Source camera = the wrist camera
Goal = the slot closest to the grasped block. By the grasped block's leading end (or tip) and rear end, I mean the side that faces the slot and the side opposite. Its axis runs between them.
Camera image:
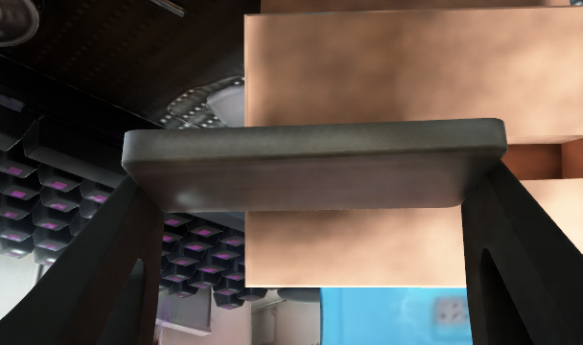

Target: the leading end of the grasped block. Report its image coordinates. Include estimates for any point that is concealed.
(309, 200)
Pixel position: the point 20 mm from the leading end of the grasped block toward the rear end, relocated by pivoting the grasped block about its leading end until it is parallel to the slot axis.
(307, 199)
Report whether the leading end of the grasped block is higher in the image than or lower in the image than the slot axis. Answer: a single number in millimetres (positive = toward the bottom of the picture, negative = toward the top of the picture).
8.6
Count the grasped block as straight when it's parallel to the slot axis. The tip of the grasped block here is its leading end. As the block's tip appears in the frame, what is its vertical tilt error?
Tip tilted down
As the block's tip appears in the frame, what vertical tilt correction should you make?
Tip tilted up
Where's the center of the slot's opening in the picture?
(449, 161)
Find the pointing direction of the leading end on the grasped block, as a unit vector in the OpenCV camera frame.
[0.07, 0.34, 0.94]
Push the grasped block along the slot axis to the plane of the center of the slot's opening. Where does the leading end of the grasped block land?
(310, 201)
